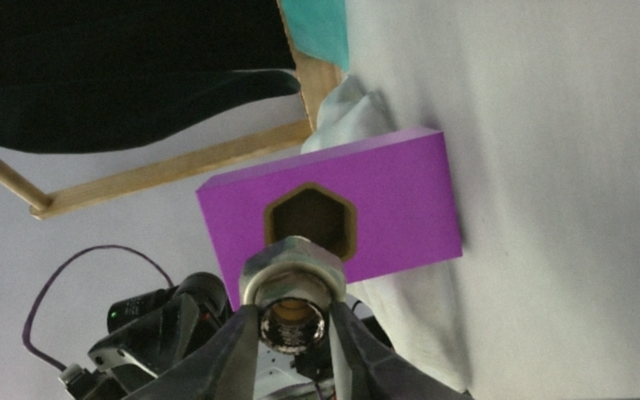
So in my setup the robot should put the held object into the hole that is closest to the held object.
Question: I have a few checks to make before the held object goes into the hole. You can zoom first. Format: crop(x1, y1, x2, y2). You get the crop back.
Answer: crop(190, 140, 420, 370)
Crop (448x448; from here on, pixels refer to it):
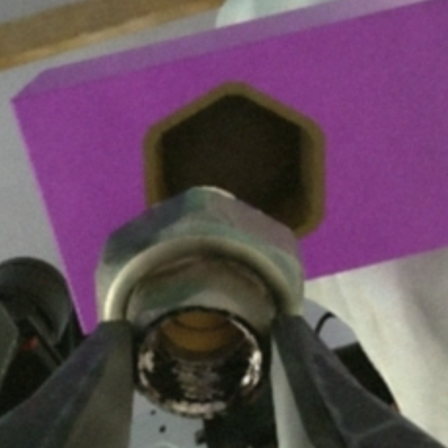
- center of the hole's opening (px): (235, 179)
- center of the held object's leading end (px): (204, 221)
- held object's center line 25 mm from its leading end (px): (202, 280)
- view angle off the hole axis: 18°
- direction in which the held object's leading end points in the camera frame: [-0.04, -0.36, 0.93]
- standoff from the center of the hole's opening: 27.2 mm
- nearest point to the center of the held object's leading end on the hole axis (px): (239, 215)
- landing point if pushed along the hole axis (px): (204, 185)
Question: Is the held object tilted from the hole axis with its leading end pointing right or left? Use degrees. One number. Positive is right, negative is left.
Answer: 1
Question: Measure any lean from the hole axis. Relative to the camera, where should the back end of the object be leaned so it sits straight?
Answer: Toward the camera
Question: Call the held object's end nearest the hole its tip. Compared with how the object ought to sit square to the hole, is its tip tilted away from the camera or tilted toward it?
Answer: Toward it
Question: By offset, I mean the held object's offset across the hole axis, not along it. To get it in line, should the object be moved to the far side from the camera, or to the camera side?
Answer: To the camera side, 1.1 mm.
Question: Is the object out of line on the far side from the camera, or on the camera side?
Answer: On the far side from the camera, 1.1 mm.
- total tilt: 8°
